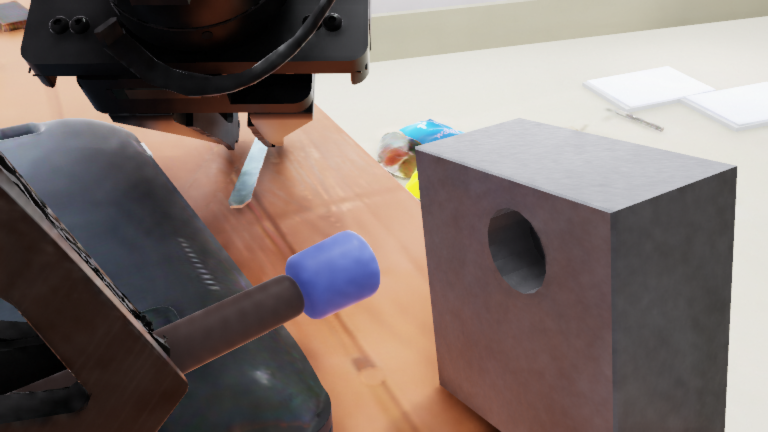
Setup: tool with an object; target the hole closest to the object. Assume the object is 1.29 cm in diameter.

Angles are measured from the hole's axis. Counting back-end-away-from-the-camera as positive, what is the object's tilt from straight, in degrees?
3.5 degrees
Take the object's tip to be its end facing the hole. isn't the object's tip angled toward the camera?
yes
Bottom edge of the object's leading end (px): [381, 289]
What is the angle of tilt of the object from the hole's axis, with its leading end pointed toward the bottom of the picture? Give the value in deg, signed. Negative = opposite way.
-6.1
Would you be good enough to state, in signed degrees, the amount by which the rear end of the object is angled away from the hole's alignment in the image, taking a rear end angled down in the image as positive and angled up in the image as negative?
+6.1°
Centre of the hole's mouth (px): [515, 251]
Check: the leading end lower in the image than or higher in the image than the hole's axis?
Higher
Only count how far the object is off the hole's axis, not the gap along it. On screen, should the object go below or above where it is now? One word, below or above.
below
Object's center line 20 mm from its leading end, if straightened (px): [267, 292]
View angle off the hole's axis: 55.6°
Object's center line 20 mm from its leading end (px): [270, 304]
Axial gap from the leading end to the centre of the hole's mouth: 28.9 mm
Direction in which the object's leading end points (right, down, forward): [0.84, -0.38, 0.39]
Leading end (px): [367, 258]
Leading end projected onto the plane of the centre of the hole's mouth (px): [492, 215]
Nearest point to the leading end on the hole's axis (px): [389, 298]
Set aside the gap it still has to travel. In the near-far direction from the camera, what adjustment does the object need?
Move it nearer the camera.
